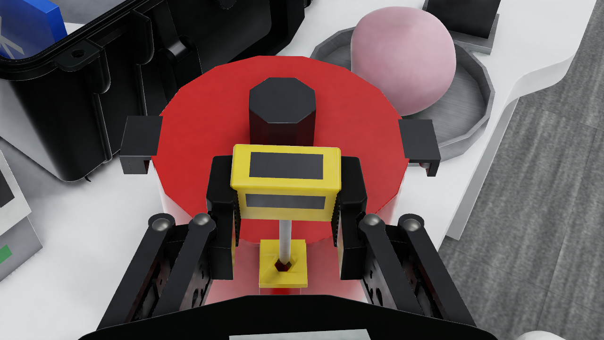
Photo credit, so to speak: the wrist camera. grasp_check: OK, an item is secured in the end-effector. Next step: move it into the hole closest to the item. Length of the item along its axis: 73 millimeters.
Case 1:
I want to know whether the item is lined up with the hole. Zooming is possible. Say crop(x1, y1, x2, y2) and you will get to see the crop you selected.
crop(220, 200, 320, 300)
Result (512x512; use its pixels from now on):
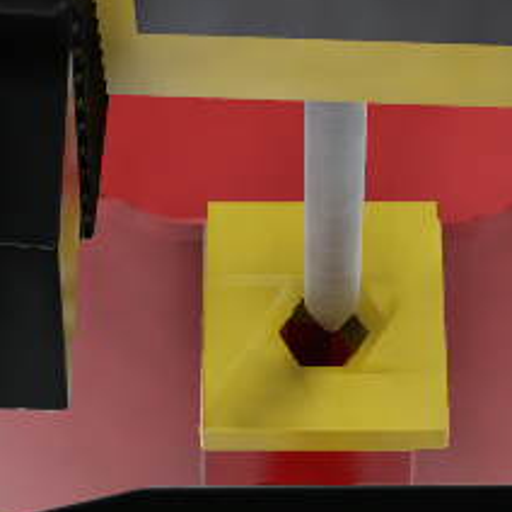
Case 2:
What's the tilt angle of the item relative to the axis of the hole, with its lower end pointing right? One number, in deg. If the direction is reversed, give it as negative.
0
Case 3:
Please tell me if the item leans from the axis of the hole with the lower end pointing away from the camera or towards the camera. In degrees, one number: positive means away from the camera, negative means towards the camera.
11
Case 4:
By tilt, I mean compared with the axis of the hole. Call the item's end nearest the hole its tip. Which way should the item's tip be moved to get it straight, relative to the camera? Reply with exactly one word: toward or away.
toward
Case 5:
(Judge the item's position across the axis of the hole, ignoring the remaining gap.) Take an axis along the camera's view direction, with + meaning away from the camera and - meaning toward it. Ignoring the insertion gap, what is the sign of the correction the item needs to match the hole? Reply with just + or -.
+
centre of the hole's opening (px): (323, 323)
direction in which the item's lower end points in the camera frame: [-0.03, 0.50, 0.87]
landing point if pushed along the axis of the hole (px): (330, 333)
